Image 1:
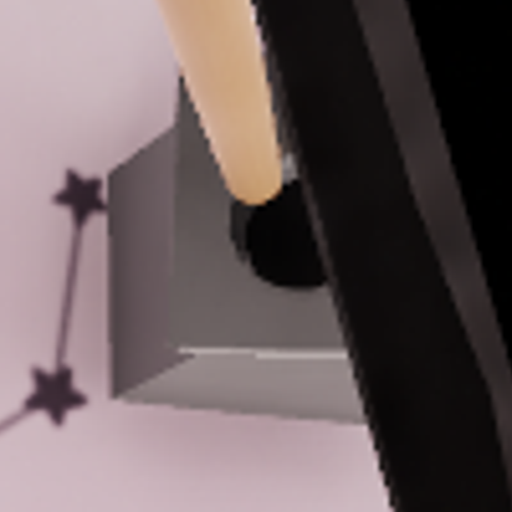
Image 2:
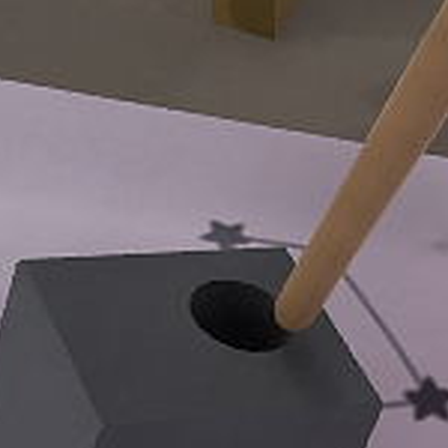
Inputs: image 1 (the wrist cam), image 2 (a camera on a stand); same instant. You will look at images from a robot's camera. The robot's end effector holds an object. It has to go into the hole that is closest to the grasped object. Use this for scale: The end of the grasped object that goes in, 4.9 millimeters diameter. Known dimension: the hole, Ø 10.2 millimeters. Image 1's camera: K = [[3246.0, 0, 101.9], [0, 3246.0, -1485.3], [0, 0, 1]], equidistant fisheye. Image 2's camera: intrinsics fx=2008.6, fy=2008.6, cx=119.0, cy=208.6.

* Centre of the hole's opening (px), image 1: x=300, y=222
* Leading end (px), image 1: x=255, y=181
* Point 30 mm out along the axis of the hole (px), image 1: x=287, y=199
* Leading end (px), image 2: x=289, y=319
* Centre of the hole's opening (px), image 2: x=241, y=315
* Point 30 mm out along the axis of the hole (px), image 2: x=336, y=57
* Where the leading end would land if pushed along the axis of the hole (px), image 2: x=283, y=333
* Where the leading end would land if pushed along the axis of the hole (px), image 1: x=256, y=183
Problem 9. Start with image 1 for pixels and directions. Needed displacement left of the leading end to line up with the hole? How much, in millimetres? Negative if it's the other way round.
-3.2
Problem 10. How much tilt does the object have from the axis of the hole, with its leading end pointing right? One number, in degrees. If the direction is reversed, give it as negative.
1
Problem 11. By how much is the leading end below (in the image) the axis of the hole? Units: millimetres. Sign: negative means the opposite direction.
-3.0
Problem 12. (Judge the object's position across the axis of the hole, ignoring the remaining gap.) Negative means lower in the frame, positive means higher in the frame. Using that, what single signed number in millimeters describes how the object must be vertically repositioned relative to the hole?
-3.0 mm
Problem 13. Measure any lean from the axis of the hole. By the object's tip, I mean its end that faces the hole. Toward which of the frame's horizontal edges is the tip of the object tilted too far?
Toward the bottom edge
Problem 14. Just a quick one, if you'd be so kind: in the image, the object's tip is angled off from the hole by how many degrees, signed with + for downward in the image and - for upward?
+10°
